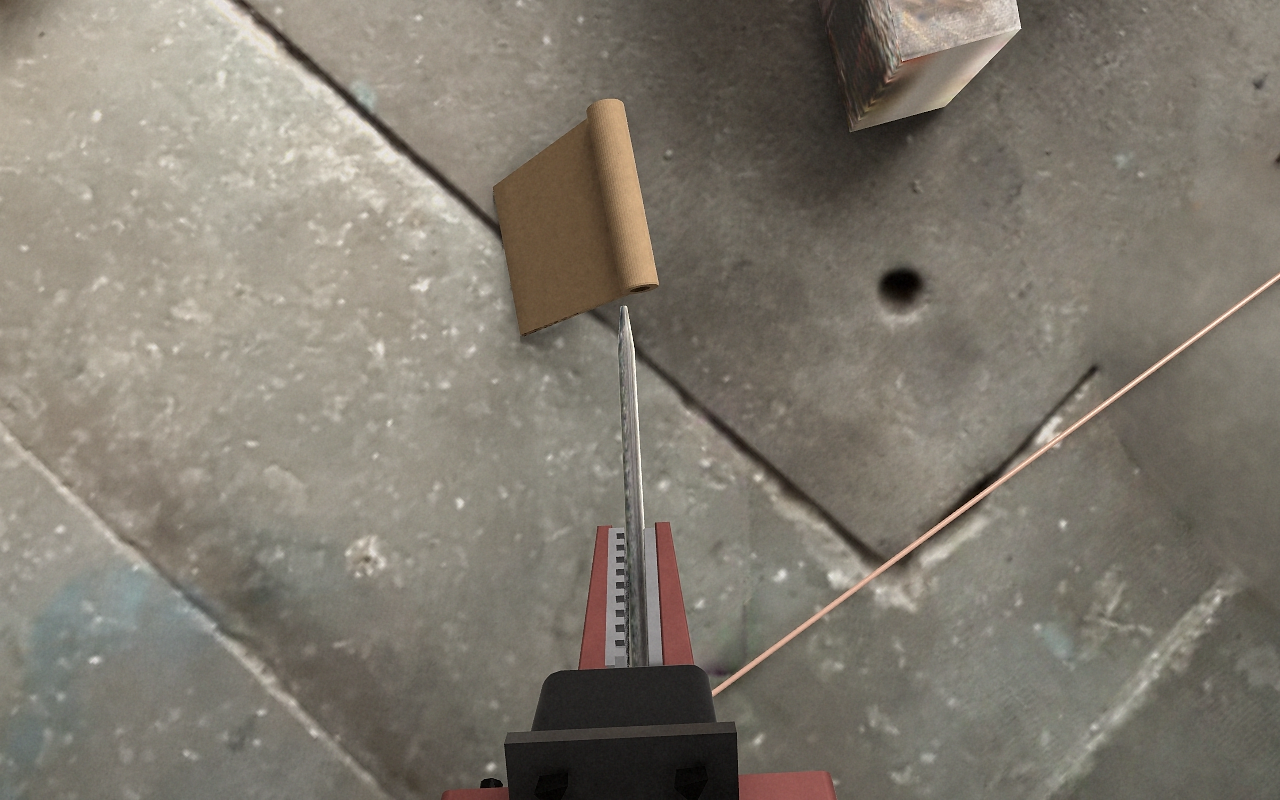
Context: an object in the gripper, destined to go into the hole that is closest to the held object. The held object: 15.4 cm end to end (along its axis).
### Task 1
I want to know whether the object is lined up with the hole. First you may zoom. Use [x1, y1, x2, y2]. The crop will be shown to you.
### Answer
[550, 250, 680, 380]
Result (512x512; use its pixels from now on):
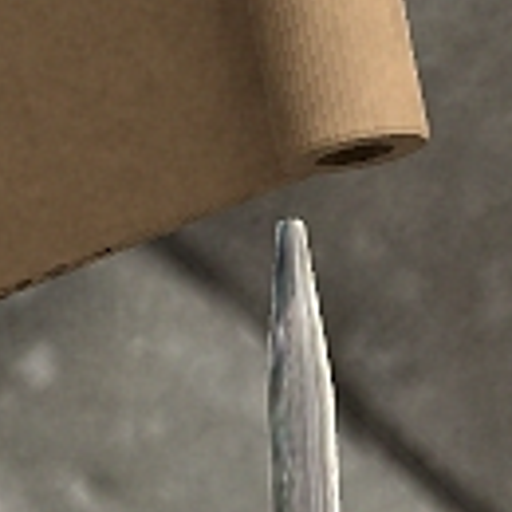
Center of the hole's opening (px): [355, 155]
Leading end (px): [290, 224]
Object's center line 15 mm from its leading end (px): [300, 403]
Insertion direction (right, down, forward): [-0.19, -0.98, 0.04]
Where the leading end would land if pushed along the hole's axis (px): [280, 170]
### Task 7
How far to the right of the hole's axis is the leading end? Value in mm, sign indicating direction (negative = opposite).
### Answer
-6
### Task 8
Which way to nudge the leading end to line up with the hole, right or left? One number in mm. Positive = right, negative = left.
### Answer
6
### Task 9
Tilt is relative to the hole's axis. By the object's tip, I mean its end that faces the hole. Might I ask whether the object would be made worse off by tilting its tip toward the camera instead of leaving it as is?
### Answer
No
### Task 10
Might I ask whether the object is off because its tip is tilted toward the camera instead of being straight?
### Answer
No
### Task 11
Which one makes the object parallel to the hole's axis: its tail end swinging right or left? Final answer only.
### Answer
Right
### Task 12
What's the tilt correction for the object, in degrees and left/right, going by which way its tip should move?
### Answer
7.1° left
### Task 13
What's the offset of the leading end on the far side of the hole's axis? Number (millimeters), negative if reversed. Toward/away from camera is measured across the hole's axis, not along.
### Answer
0
